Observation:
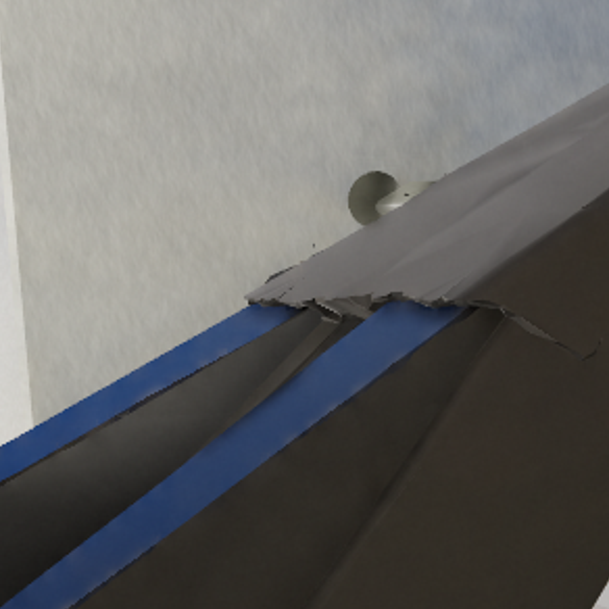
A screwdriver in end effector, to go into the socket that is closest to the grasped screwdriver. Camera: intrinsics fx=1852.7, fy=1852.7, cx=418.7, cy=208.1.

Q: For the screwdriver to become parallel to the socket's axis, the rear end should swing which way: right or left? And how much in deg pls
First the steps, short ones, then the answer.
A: Leading end at (382, 206)
10 mm back along its center line: (420, 207)
If it were straight, that would be at (416, 228)
The difference has a component of 5.0 px right
At about 10.13 px/mm, that's 5.0 / 10.13 = 0.5 mm
Its rear end leans asin(0.5 / 10) = 3° that way, so its leading end points left
Answer: Left, 3°
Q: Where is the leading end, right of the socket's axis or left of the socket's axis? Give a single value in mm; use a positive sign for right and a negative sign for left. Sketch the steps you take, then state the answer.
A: Leading end at (382, 206), socket at (375, 199)
Gap along the axis ≈ 1.8 mm
Pushed straight in, it lands at (376, 202)
Its miss has a component of 1.5 px right
Scale that way ≈ 9.6 px/mm
Offset = 1.5 / 9.6 = 0.2 mm
Answer: 0.2
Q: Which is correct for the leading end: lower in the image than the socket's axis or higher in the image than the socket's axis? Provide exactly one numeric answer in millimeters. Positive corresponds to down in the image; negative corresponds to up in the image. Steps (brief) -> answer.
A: Leading end at (382, 206), socket at (375, 199)
Gap along the axis ≈ 1.8 mm
Pushed straight in, it lands at (376, 202)
Its miss has a component of 3.6 px down in the image
Scale that way ≈ 9.84 px/mm
Offset = 3.6 / 9.84 = 0.4 mm
Answer: 0.4
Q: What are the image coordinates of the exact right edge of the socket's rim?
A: (402, 197)
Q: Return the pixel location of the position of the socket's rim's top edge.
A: (374, 171)
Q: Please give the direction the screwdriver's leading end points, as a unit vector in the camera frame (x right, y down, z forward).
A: [-0.37, -0.01, 0.93]
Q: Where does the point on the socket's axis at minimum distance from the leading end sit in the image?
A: (380, 203)
